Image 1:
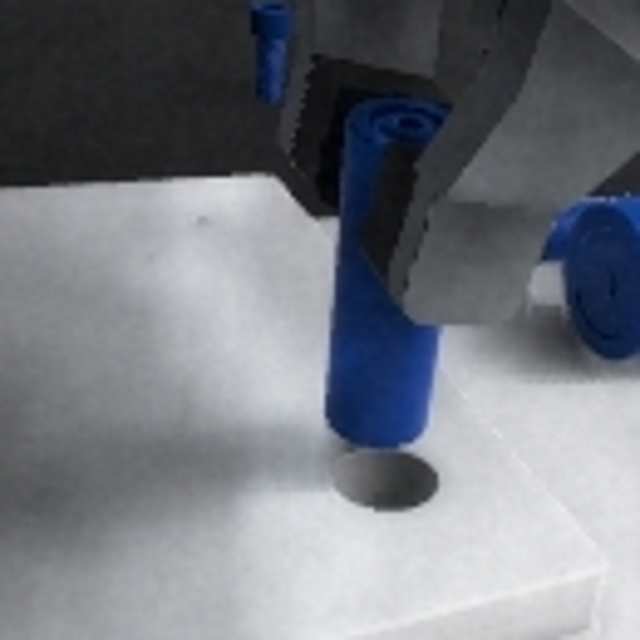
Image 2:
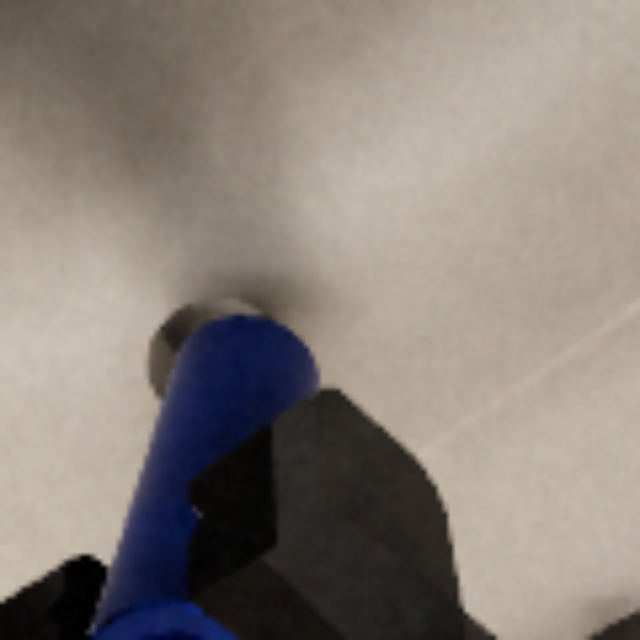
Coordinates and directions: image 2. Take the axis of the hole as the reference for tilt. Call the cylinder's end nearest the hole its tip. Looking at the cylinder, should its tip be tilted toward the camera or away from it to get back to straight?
away
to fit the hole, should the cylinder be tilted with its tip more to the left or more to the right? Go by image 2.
left
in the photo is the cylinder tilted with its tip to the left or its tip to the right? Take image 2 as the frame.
right
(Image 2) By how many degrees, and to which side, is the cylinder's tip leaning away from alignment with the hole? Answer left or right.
5 degrees, right
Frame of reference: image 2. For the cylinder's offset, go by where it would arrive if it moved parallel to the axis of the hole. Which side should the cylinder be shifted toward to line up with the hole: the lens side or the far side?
the far side
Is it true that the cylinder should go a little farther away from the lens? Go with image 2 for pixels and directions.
Yes
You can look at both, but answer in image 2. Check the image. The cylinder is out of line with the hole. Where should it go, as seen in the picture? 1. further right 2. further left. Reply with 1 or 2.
2
